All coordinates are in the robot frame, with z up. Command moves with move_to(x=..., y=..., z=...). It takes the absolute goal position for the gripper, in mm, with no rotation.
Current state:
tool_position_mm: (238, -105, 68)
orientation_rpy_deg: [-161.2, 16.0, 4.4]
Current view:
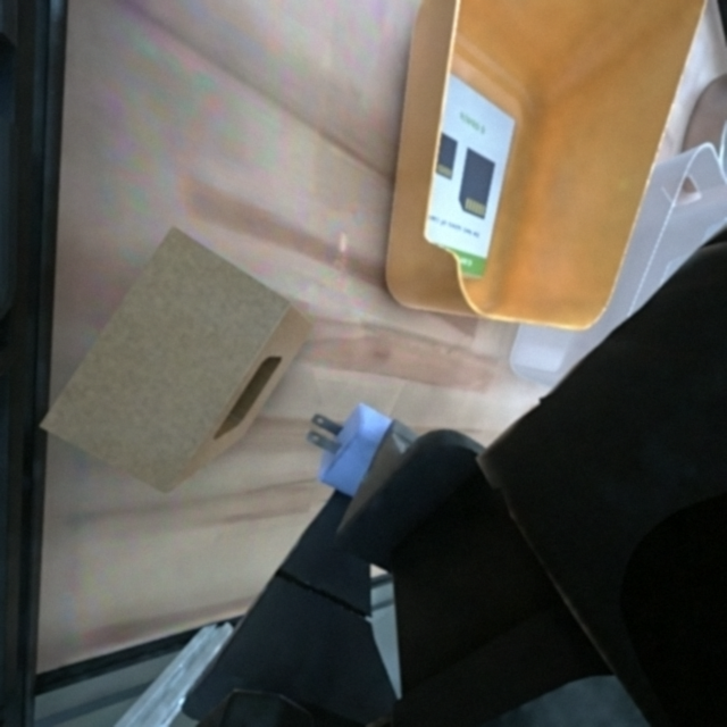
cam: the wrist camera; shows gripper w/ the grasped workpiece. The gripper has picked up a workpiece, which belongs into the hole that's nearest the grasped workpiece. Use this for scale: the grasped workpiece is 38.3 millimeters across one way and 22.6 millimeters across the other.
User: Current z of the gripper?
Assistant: 68 mm
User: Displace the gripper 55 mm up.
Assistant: move_to(x=238, y=-105, z=123)
